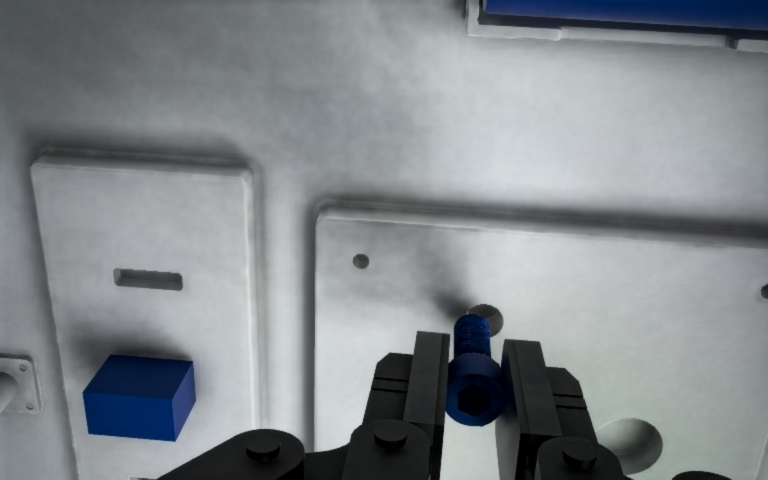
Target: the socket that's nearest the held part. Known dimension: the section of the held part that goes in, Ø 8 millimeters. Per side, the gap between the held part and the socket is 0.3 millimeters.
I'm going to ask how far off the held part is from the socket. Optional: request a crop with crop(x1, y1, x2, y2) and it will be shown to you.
crop(410, 270, 540, 400)
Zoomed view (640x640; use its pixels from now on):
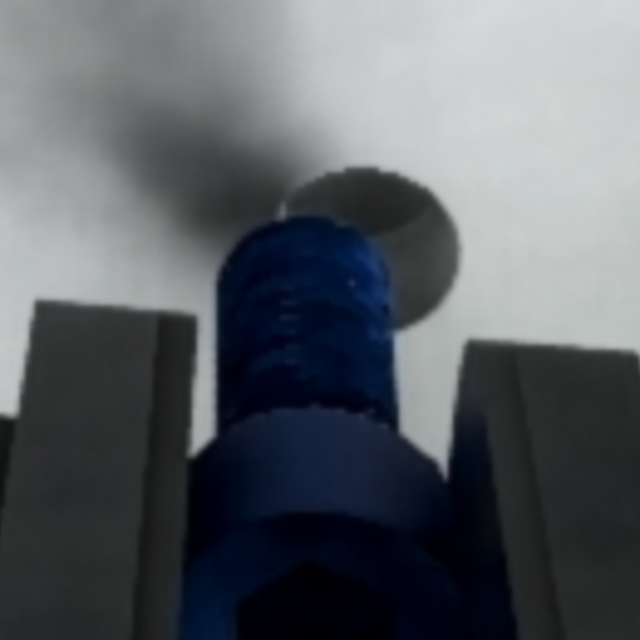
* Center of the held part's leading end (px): [302, 290]
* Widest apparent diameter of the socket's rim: 191 px
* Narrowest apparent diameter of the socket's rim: 160 px
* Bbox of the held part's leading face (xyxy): [214, 213, 390, 366]
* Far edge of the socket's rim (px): [364, 335]
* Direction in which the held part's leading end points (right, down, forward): [0.08, -0.40, 0.91]
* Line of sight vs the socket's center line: 30 deg
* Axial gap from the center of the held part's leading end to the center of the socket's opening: 4 mm
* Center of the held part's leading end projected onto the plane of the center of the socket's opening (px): [301, 249]
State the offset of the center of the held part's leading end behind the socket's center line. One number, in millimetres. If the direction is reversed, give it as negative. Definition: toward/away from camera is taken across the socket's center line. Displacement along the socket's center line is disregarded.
0
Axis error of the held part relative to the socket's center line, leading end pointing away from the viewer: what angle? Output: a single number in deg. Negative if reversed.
1
